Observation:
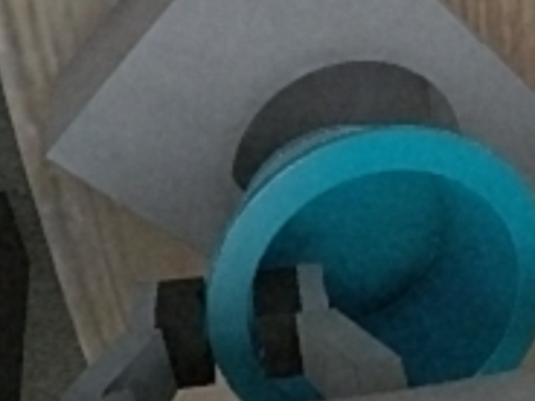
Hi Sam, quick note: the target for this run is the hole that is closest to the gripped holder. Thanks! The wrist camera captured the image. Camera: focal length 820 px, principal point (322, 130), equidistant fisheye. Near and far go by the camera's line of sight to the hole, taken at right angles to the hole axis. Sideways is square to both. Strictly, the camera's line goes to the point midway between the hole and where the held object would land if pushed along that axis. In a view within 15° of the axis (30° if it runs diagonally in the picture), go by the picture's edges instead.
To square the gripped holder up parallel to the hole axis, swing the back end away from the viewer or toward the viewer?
Away
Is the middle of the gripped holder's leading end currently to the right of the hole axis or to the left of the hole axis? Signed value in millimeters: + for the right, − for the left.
-8.3
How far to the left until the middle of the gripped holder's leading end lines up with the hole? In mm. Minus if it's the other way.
-8.3
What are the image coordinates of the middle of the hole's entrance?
(350, 170)
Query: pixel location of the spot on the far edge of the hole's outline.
(388, 251)
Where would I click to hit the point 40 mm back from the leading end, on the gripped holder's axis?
(386, 299)
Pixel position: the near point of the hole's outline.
(305, 74)
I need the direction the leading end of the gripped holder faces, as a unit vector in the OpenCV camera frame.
[-0.20, -0.26, 0.94]
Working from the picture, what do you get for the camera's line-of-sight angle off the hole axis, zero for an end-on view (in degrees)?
35.1°
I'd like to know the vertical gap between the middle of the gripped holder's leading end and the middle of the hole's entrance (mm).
19.5 mm
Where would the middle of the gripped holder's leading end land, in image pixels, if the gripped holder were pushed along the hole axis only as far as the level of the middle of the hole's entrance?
(325, 187)
